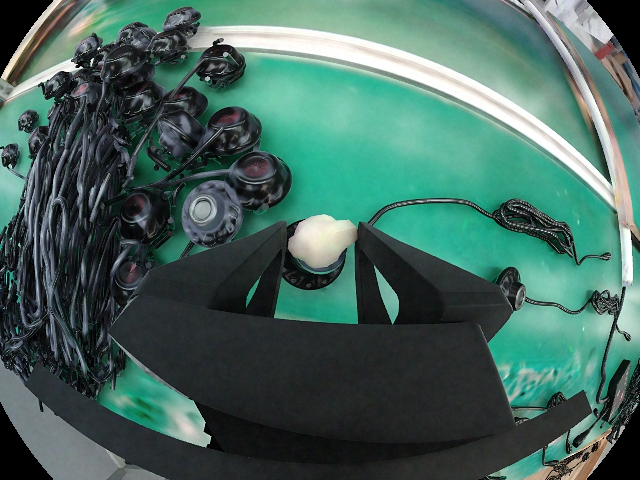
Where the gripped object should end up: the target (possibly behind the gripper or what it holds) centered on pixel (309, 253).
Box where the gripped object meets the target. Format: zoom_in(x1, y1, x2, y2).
zoom_in(260, 190, 360, 290)
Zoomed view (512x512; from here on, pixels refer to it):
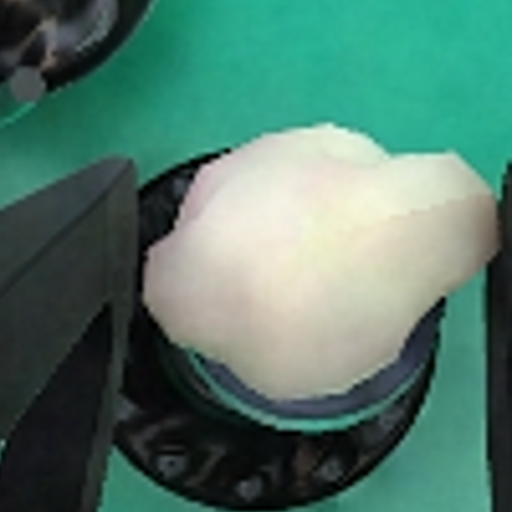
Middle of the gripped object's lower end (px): (308, 300)
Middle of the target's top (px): (254, 323)
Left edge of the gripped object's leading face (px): (176, 300)
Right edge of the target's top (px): (347, 323)
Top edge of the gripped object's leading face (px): (308, 176)
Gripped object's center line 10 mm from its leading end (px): (312, 271)
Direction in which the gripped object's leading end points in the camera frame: [-0.03, 0.29, 0.96]

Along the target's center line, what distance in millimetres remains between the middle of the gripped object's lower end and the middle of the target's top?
Unclear from nearly end-on: about 0 to 12 mm. A side view would help.
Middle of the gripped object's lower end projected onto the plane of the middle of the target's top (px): (305, 306)
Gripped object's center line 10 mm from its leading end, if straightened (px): (313, 292)

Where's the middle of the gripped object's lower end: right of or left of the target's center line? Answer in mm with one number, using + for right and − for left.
5

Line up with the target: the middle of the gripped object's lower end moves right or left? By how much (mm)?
5 mm left

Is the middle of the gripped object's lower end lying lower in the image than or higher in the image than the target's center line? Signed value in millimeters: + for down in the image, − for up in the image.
-2

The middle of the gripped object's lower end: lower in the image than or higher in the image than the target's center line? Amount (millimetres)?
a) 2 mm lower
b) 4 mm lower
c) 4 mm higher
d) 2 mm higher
d

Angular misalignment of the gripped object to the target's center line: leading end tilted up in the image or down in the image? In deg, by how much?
11 degrees down
